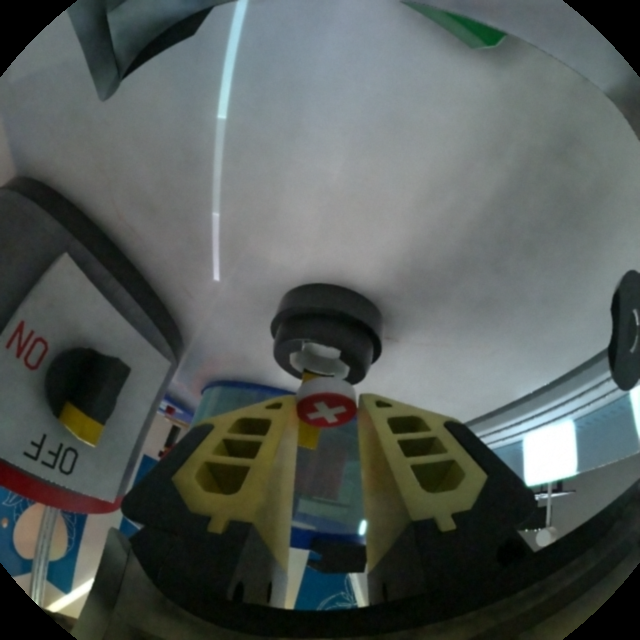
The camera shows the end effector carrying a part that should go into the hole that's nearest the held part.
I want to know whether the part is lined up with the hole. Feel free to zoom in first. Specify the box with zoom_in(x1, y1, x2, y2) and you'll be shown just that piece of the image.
zoom_in(270, 270, 440, 440)
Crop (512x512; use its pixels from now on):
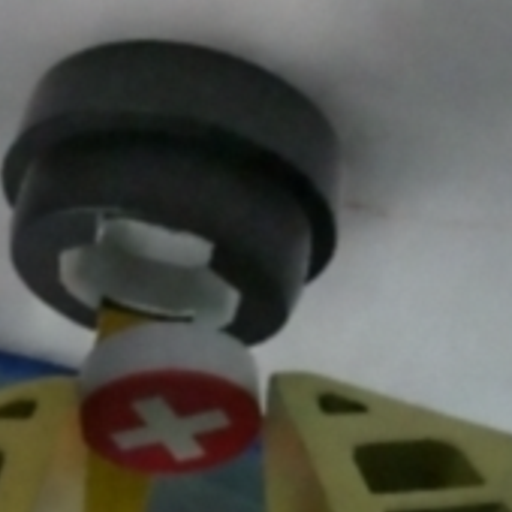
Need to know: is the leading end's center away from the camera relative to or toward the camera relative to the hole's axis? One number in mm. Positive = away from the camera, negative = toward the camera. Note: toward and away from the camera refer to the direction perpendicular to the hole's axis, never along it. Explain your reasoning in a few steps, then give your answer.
Leading end at (169, 376), hole at (147, 286)
Gap along the axis ≈ 15.7 mm
Pushed straight in, it lands at (194, 268)
Its miss has a component of 28.2 px toward the camera
Scale that way ≈ 3.41 px/mm
Offset = 28.2 / 3.41 = 8.3 mm
So: -8.3
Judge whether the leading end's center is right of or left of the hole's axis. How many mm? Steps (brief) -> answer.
Leading end at (169, 376), hole at (147, 286)
Gap along the axis ≈ 15.7 mm
Pushed straight in, it lands at (194, 268)
Its miss has a component of 41.5 px right
Scale that way ≈ 7.3 px/mm
Offset = 41.5 / 7.3 = 5.7 mm
So: 5.7 mm right
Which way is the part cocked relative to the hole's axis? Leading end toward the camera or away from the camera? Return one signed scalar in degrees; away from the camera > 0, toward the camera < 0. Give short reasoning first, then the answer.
If it were straight, the part would be seen about 69° from end-on
It's seen about 54° from end-on
Its tail end leans 69 - 54 = 15° toward the camera, so its leading end points away from the camera
So: 15
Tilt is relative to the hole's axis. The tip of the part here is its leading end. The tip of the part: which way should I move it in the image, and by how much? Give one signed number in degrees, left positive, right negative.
-11°
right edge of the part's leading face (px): (255, 383)
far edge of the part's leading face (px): (159, 424)
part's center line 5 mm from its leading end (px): (169, 409)
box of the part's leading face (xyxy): [80, 319, 258, 424]
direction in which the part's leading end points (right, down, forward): [0.00, -0.62, 0.78]
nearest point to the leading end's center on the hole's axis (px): (120, 387)
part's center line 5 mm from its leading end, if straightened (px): (160, 413)
